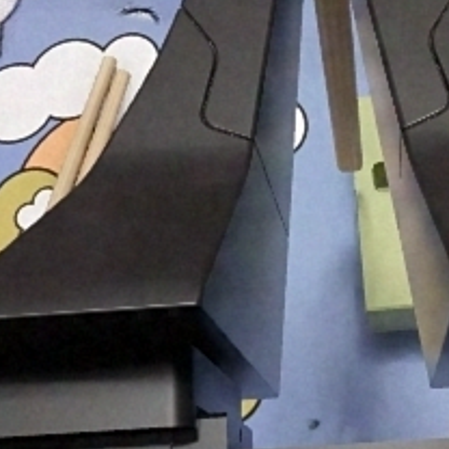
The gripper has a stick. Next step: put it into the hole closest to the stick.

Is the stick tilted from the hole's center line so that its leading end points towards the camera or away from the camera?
Towards
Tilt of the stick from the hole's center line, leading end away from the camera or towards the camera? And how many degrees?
Towards, 2°
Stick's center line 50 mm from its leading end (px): [340, 72]
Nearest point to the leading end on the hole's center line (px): [386, 150]
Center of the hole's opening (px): [388, 176]
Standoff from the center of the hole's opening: 21.1 mm
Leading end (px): [349, 161]
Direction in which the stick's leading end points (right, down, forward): [0.06, 0.46, 0.89]
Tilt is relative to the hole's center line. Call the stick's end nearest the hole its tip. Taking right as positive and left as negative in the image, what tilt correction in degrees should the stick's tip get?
2°
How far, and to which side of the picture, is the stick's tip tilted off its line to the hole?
2° to the left
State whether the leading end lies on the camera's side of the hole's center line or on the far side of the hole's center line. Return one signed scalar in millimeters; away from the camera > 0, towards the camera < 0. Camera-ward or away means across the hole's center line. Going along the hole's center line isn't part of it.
-1.3
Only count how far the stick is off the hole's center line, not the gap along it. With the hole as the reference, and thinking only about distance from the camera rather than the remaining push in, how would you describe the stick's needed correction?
Further from the camera
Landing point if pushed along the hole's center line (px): [354, 185]
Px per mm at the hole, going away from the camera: 3.7
